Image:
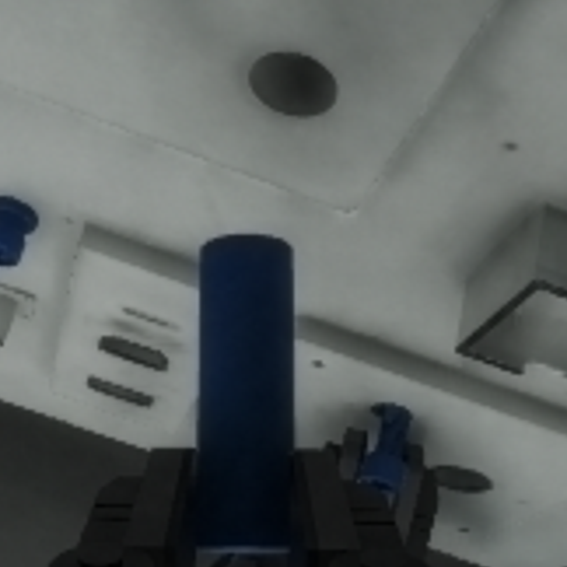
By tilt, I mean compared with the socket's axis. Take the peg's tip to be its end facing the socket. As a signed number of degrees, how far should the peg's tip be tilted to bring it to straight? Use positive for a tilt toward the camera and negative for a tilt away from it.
-12°
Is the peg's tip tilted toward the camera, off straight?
Yes.
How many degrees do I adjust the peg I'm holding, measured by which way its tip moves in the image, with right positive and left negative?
16°
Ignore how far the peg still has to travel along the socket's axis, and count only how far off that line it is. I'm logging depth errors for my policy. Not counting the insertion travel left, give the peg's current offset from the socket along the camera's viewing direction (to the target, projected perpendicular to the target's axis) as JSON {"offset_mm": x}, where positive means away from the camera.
{"offset_mm": 4.5}
